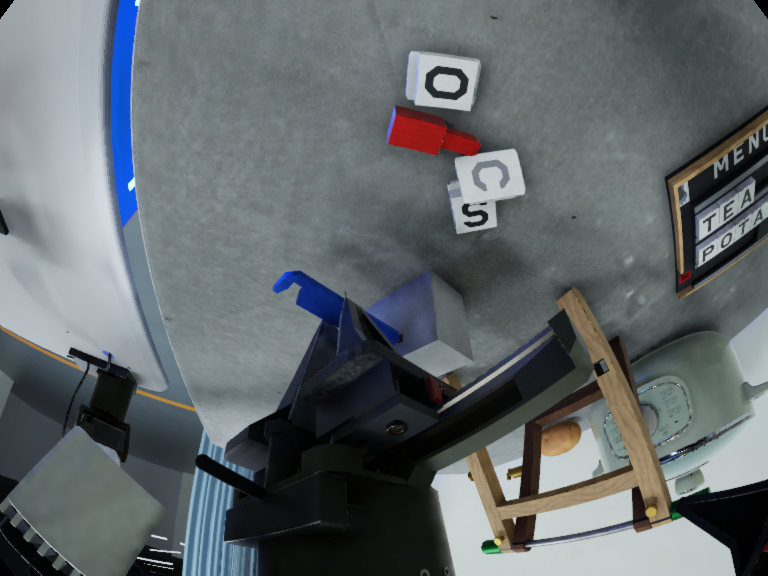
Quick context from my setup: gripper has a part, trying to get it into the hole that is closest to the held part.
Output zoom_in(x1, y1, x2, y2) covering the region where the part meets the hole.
zoom_in(300, 250, 440, 390)
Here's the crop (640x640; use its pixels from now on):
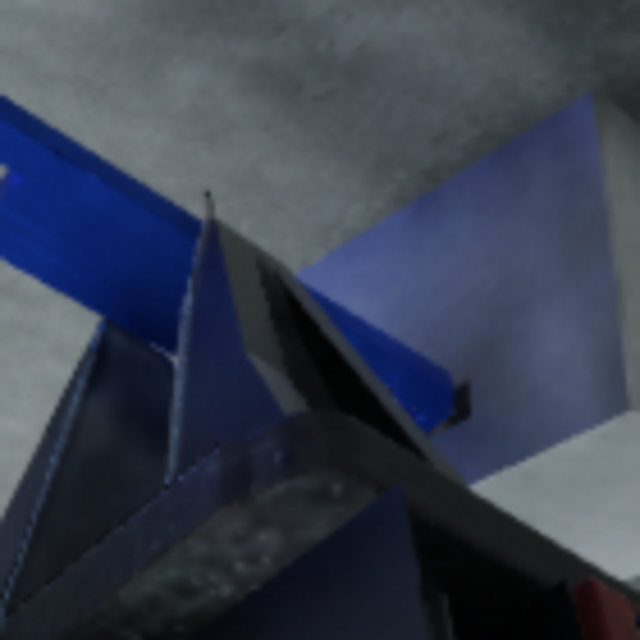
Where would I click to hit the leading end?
[422, 425]
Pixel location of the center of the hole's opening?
[419, 423]
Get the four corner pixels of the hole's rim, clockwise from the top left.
[372, 429], [469, 379], [470, 416], [371, 465]
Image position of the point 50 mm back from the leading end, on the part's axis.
[117, 249]
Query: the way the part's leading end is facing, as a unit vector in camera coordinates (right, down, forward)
[0.69, 0.48, 0.54]
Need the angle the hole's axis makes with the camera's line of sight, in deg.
51°
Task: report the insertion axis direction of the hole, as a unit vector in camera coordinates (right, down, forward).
[0.70, 0.48, 0.54]
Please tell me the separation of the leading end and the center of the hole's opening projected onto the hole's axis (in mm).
2.6 mm
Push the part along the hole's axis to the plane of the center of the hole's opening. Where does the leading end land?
[436, 432]
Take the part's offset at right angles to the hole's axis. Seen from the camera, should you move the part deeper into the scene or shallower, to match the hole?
Deeper
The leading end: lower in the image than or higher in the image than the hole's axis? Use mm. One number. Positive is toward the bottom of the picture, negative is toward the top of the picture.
0.0
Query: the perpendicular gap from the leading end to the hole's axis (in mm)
3.8 mm
